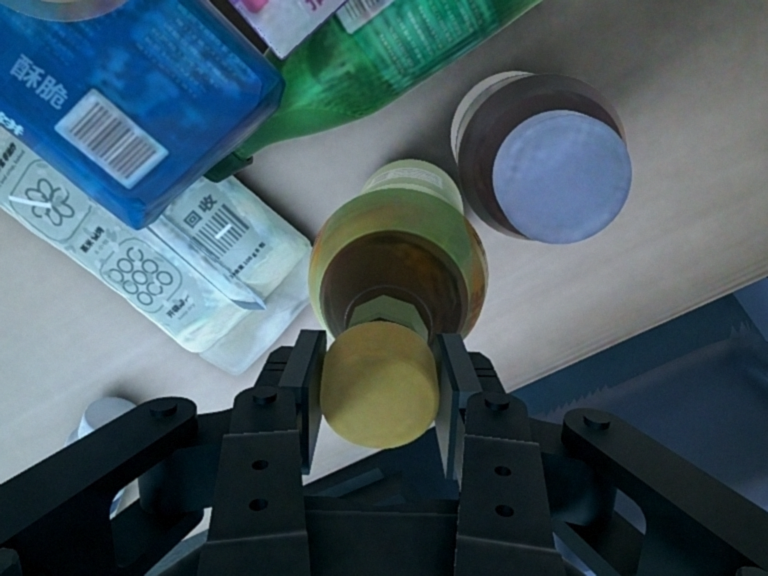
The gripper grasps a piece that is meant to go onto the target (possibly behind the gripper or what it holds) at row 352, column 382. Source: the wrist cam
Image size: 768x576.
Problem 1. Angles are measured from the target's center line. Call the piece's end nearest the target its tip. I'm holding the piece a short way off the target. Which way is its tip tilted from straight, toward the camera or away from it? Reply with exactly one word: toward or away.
toward

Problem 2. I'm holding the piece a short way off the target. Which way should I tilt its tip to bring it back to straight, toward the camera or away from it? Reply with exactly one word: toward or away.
away

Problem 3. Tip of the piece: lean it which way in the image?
Right
